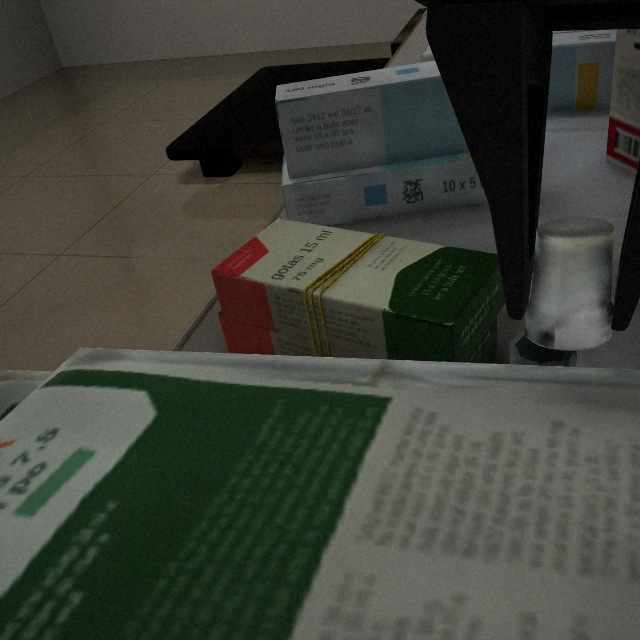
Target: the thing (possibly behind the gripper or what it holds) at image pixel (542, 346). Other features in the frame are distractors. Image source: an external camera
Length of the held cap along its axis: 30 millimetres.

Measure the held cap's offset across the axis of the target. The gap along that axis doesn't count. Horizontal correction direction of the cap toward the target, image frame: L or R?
L

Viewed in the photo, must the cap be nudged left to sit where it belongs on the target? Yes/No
Yes

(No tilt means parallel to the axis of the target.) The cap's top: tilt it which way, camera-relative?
Toward the camera.

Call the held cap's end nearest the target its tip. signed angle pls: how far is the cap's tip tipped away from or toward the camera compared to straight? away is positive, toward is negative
-10°
